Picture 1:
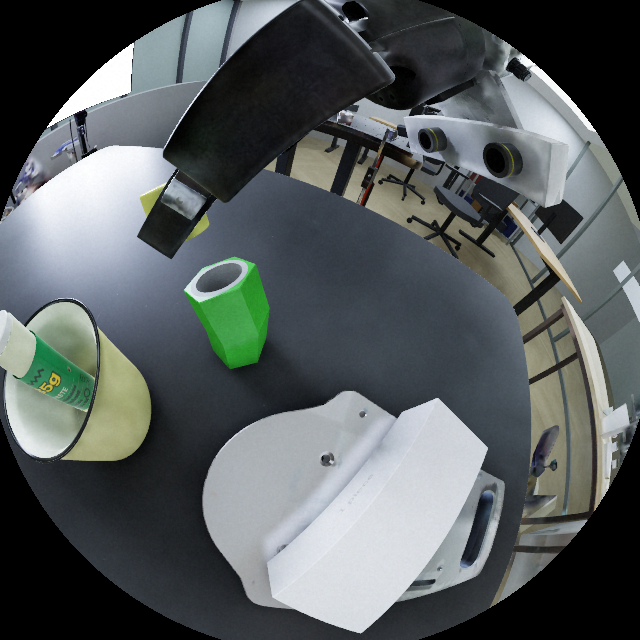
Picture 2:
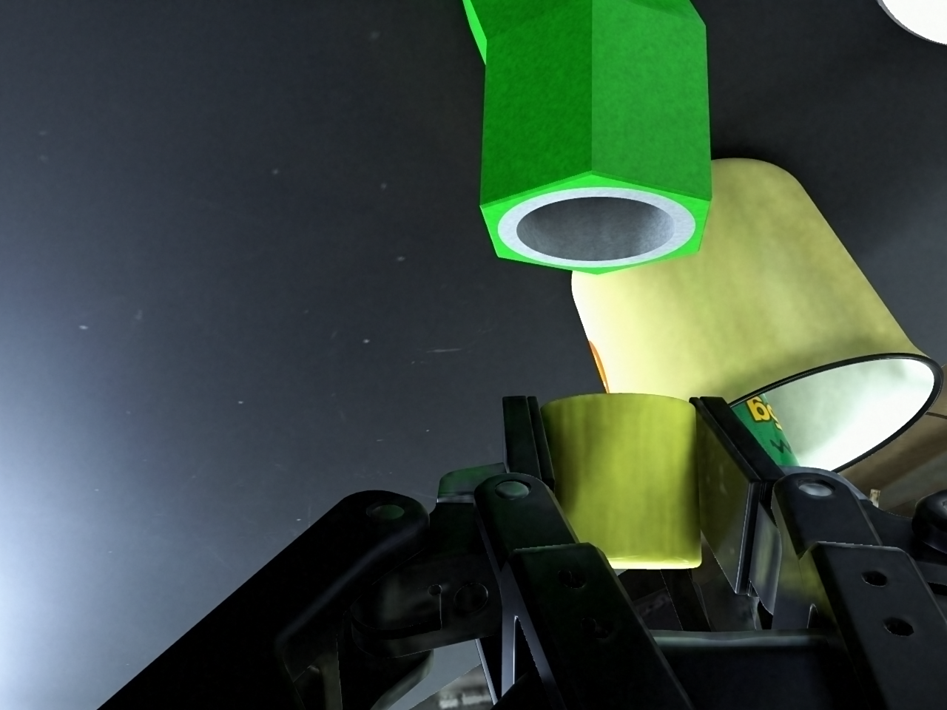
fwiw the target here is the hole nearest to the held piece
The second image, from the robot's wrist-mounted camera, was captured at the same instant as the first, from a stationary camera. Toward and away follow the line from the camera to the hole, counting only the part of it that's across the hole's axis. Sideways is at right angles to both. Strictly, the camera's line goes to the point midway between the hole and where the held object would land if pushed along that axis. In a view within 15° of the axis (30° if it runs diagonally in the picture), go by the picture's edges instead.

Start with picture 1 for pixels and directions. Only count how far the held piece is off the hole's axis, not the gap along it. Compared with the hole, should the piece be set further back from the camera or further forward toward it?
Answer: Further back
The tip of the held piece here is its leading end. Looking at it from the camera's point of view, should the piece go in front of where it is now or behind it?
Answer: behind
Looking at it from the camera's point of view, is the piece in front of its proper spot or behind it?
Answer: front
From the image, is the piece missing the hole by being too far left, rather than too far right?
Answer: Yes
